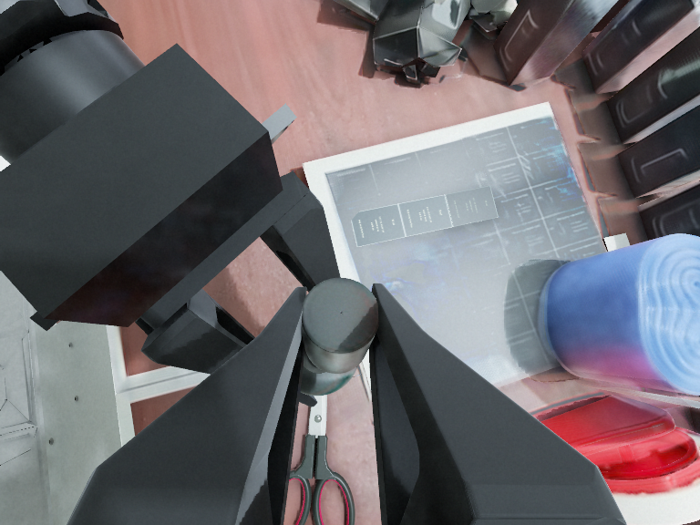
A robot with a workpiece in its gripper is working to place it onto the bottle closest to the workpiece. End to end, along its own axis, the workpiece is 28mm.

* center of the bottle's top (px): (320, 354)
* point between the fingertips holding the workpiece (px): (338, 300)
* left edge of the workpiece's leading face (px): (304, 341)
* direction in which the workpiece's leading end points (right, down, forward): [-0.07, 0.45, 0.89]
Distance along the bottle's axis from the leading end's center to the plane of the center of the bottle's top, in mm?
Can't tell exactly from nearly end-on: roughly 0 to 13 mm. A side view would help.
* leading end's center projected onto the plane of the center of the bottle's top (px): (335, 341)
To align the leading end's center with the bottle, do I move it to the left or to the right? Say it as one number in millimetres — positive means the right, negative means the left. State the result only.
-5
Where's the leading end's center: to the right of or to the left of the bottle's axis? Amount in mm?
right, 5 mm
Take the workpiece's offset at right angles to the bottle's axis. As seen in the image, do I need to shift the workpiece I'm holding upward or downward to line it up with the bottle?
downward
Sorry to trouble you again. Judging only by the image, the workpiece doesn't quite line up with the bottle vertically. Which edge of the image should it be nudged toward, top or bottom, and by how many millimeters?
Bottom, 4 mm
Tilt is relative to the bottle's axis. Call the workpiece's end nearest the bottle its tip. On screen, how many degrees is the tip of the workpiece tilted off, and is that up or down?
16°, down
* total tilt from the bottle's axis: 16°
